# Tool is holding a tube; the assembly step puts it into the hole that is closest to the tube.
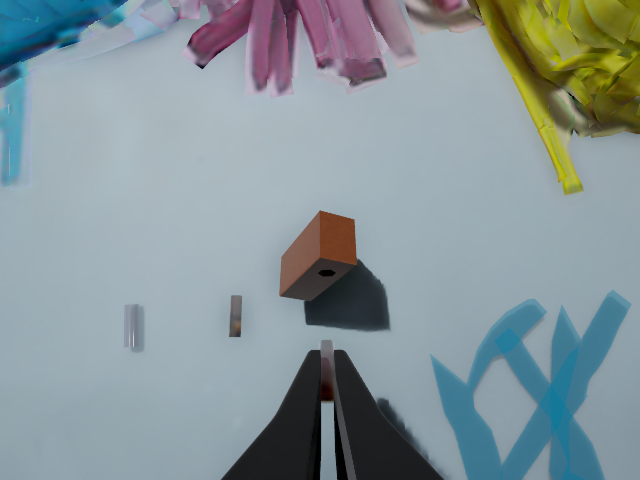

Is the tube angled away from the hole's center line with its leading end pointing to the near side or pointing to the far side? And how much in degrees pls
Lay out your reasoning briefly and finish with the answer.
Leading end at (326,343)
10 mm back along its center line: (327,375)
If it were straight, that would be at (327,377)
The difference has a component of 1.3 px to the near side
At about 0.61 px/mm, that's 1.3 / 0.61 = 2.1 mm
Its rear end leans asin(2.1 / 10) = 12° that way, so its leading end points to the far side
So: 12° to the far side
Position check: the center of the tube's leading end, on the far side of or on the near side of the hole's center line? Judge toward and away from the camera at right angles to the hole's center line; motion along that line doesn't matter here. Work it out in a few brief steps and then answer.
Leading end at (326,343), hole at (326,273)
Gap along the axis ≈ 19.5 mm
Pushed straight in, it lands at (326,283)
Its miss has a component of 10.0 px to the far side
Scale that way ≈ 1.26 px/mm
Offset = 10.0 / 1.26 = 7.9 mm
So: far side
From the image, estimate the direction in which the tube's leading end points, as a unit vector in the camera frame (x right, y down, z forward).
[0.00, -0.75, 0.66]
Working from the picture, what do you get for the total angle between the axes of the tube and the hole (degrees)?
12
